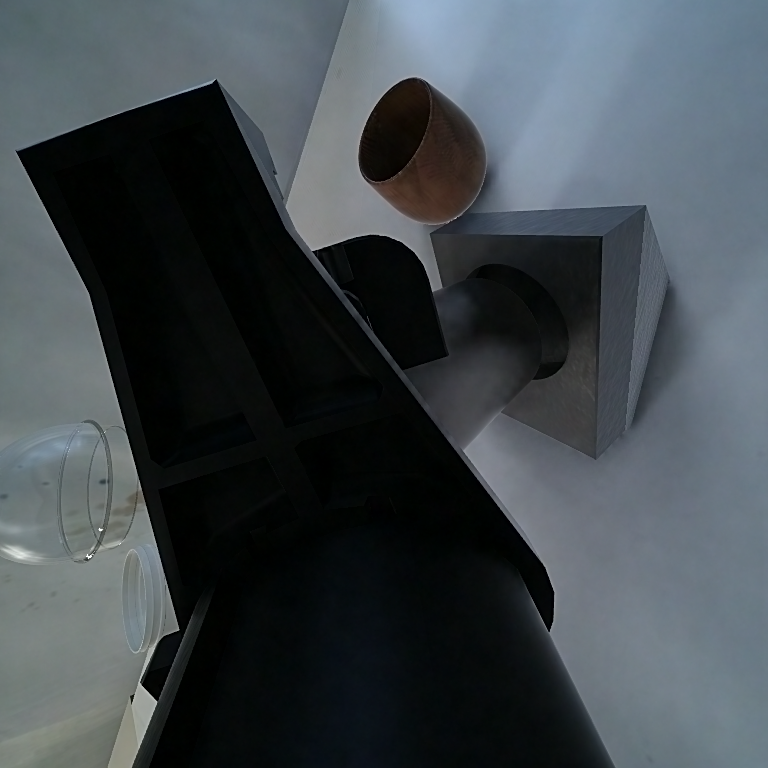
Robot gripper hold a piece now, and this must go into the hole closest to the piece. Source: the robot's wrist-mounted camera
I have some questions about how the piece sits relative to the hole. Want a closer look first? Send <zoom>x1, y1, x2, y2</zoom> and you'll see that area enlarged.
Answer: <zoom>390, 180, 630, 420</zoom>
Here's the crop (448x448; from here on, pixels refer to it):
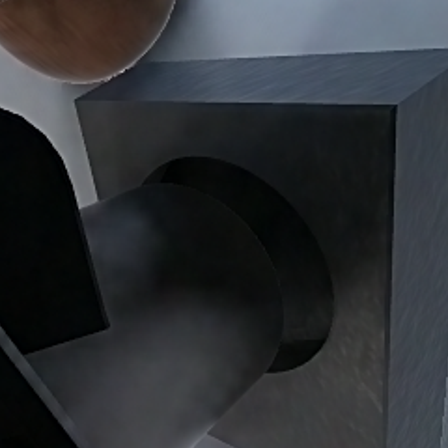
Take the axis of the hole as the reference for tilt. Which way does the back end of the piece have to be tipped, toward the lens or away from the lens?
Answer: Away from the lens
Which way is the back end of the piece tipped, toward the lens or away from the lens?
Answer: Toward the lens
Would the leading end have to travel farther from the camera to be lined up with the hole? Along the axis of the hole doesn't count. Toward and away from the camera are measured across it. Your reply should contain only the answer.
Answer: No
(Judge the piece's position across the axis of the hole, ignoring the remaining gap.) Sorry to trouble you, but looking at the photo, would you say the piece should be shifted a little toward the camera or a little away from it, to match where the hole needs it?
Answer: toward
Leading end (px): [180, 292]
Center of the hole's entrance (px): [219, 271]
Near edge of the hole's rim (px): [299, 214]
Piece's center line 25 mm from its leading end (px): [120, 331]
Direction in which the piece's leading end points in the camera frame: [0.75, -0.46, 0.47]
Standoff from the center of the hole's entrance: 7.9 mm
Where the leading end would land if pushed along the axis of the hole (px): [199, 278]
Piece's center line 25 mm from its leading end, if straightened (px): [115, 340]
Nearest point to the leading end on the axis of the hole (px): [200, 286]
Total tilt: 11°
